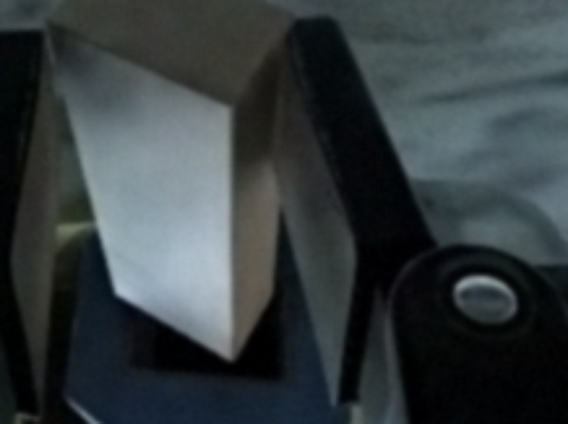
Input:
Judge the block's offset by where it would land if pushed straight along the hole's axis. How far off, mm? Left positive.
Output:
3 mm
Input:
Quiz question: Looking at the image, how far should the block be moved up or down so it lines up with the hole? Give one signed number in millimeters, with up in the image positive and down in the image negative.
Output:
-3 mm
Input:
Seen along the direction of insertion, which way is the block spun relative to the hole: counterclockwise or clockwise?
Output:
It's spun clockwise.
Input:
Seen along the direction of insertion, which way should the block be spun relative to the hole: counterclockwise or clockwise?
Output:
It should be spun counterclockwise.
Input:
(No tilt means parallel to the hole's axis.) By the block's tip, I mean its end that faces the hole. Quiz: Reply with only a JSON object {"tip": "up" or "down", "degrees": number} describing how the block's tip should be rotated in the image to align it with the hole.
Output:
{"tip": "up", "degrees": 8}
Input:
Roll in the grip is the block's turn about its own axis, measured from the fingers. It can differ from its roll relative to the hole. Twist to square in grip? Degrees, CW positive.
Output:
-35°
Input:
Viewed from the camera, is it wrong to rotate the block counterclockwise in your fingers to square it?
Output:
No
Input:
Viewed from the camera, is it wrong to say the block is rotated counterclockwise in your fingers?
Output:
Yes
